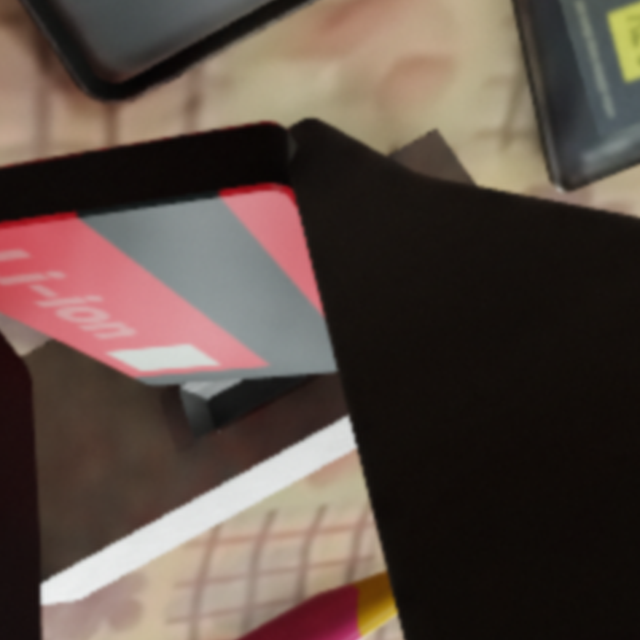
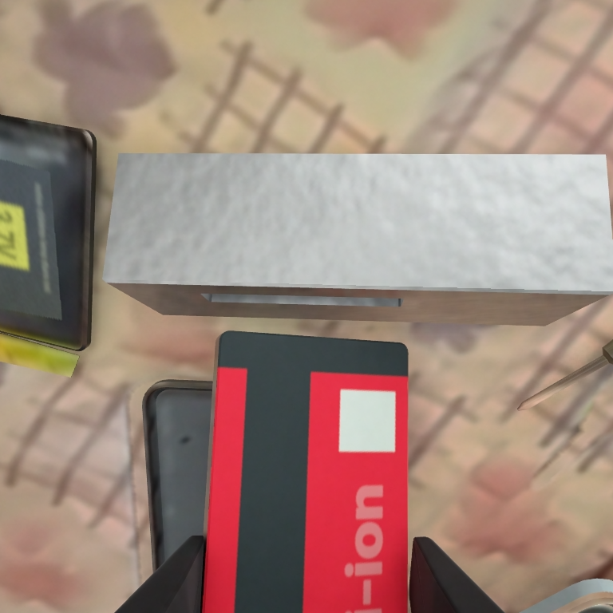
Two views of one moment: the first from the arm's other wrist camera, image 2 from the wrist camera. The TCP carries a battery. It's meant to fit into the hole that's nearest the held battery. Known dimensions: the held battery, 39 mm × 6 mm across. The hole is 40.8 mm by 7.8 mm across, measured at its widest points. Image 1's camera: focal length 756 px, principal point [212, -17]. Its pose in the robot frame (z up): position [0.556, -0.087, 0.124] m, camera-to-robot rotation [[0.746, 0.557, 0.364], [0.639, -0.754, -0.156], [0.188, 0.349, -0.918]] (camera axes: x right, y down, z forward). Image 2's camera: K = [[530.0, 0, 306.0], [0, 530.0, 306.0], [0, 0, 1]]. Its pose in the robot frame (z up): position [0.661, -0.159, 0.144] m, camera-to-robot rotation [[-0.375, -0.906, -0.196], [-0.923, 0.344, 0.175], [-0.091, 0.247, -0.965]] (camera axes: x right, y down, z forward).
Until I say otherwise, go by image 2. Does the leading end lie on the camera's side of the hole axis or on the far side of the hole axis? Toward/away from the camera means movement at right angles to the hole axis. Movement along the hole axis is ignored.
Camera's side

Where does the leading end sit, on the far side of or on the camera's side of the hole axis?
Camera's side

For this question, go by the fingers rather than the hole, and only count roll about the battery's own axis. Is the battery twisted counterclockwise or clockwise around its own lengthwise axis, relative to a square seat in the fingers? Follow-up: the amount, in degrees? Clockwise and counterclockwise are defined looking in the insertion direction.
Clockwise, 17°

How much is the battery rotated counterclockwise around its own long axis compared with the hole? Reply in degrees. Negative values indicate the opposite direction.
-22

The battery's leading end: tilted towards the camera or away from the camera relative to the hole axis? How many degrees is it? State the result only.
Towards, 2°

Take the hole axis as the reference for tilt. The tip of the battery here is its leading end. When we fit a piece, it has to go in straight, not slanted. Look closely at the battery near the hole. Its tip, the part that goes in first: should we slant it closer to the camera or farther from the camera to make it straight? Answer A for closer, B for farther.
B

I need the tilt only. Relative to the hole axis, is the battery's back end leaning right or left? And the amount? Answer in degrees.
Right, 1°
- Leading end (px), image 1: [272, 354]
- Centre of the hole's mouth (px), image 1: [300, 351]
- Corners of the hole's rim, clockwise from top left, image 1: [177, 388], [402, 265], [429, 312], [195, 440]
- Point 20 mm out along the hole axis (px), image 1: [267, 322]
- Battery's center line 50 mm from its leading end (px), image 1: [131, 240]
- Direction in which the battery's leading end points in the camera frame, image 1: [0.34, 0.59, 0.74]
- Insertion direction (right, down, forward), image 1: [0.32, 0.56, 0.76]
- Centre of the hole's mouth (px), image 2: [302, 300]
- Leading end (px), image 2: [315, 337]
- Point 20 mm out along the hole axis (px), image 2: [297, 398]
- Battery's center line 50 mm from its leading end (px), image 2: [306, 606]
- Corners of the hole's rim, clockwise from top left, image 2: [199, 293], [404, 298], [400, 306], [209, 301]
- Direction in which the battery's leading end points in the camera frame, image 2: [0.03, -0.99, 0.17]
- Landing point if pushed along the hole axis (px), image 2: [316, 300]
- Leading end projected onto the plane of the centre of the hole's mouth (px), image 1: [285, 364]
